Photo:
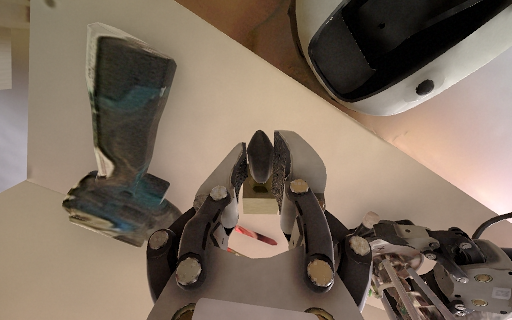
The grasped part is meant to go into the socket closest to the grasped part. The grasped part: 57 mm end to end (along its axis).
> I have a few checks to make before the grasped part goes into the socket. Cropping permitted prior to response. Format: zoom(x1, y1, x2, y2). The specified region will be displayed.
zoom(210, 120, 310, 220)
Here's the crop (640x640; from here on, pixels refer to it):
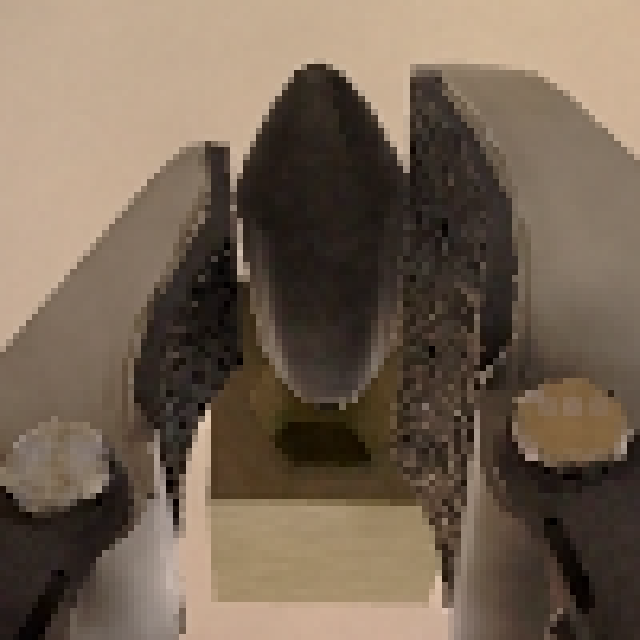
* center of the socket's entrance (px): (327, 399)
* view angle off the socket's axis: 25°
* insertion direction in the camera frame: [-0.04, 0.53, 0.85]
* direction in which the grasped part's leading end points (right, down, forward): [0.04, 0.65, 0.76]
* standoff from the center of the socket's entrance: 2.7 mm
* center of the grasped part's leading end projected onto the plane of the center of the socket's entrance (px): (328, 402)
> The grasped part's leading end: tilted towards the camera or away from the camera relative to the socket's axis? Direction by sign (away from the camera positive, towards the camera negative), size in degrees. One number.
-8
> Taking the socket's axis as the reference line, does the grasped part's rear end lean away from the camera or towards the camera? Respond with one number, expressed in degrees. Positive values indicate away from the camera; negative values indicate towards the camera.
8
